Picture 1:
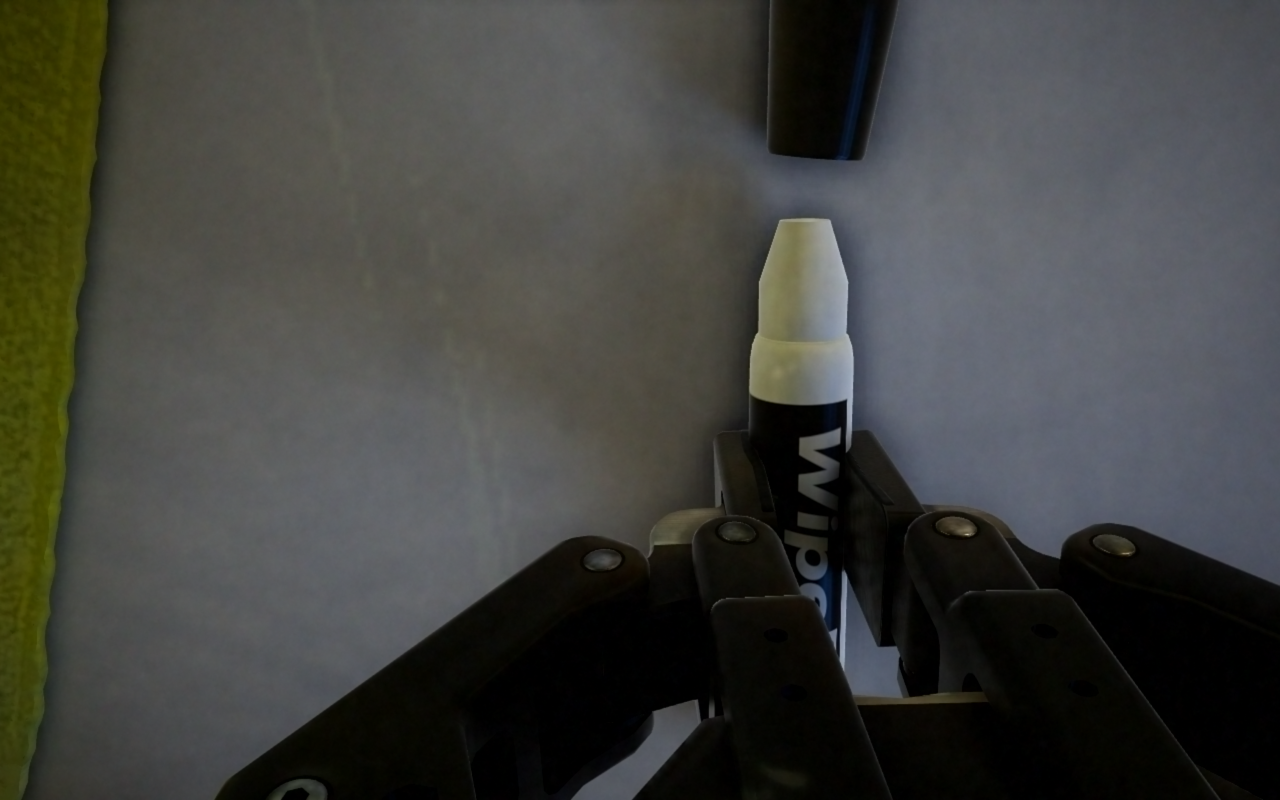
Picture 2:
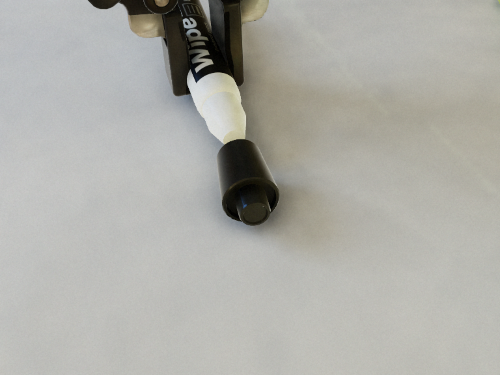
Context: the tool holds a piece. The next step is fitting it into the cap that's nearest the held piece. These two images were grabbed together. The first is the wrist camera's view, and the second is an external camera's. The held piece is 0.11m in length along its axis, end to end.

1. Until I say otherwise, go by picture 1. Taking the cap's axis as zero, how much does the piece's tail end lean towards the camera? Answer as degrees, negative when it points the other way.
3

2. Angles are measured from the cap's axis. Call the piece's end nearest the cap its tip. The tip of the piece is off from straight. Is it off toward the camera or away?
away

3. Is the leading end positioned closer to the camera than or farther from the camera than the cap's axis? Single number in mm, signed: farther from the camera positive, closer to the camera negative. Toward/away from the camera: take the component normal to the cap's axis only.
0

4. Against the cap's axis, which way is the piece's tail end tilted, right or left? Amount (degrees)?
right, 5 degrees
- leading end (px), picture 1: x=804, y=220
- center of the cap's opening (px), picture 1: x=815, y=153
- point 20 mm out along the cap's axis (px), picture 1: x=799, y=278
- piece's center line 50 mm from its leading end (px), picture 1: x=797, y=510
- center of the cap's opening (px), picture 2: x=238, y=156
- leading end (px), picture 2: x=234, y=138
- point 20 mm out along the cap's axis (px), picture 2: x=228, y=123
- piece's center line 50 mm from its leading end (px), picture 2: x=201, y=59
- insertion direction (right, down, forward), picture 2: [0.19, 0.63, -0.75]
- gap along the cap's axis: 10 mm
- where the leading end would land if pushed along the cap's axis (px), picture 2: x=239, y=156
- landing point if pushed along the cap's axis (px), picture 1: x=812, y=153

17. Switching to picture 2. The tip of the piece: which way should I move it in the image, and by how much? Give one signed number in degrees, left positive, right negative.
4°
